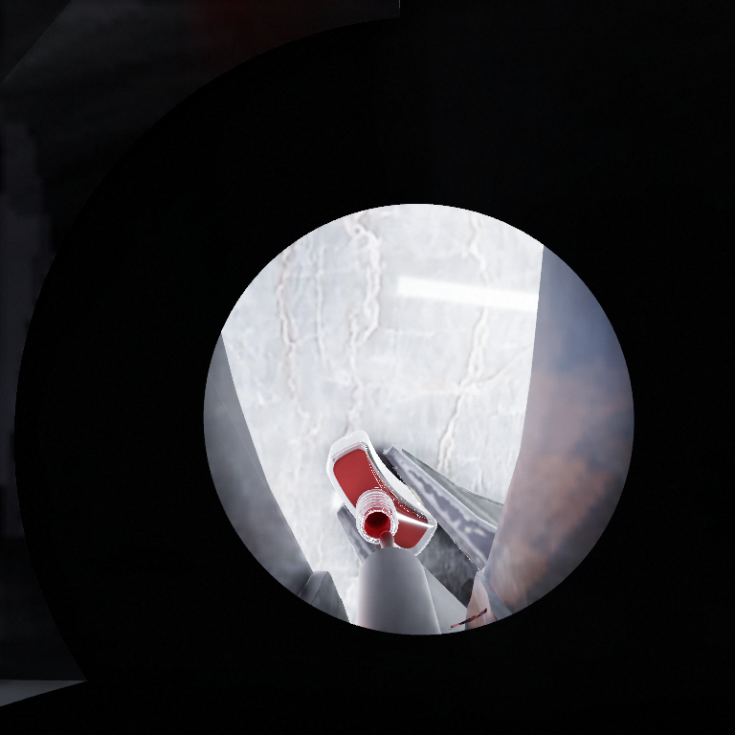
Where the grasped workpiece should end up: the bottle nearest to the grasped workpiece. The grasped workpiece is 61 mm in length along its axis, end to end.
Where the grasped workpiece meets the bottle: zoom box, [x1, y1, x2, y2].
[330, 500, 450, 620]
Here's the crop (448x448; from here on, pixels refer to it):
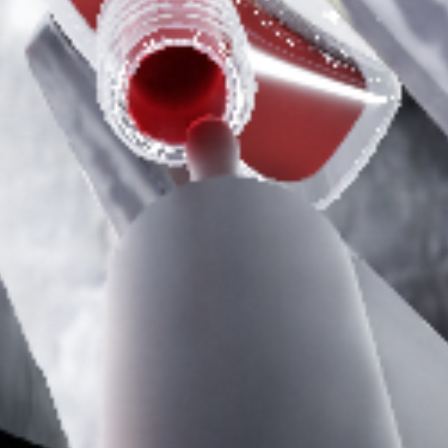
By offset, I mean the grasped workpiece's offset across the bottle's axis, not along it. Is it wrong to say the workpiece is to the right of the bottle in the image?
No
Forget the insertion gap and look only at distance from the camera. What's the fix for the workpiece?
Move it toward the camera.
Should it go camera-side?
Yes.
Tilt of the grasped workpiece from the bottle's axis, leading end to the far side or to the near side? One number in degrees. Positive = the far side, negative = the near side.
2
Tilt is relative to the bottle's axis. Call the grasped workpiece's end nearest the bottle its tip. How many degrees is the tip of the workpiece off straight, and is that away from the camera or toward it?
2°, away from the camera
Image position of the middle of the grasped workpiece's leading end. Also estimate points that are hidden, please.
(210, 138)
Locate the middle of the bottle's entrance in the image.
(177, 94)
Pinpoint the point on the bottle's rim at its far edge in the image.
(180, 143)
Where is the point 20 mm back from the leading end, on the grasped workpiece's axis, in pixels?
(223, 260)
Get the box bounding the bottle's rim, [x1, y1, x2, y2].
[128, 47, 226, 142]
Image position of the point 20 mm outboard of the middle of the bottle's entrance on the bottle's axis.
(183, 218)
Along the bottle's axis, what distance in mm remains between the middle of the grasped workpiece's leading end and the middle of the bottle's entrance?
1.2 mm
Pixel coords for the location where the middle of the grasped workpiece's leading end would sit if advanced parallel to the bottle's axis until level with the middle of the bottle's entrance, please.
(209, 131)
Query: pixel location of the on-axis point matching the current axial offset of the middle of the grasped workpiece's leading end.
(177, 101)
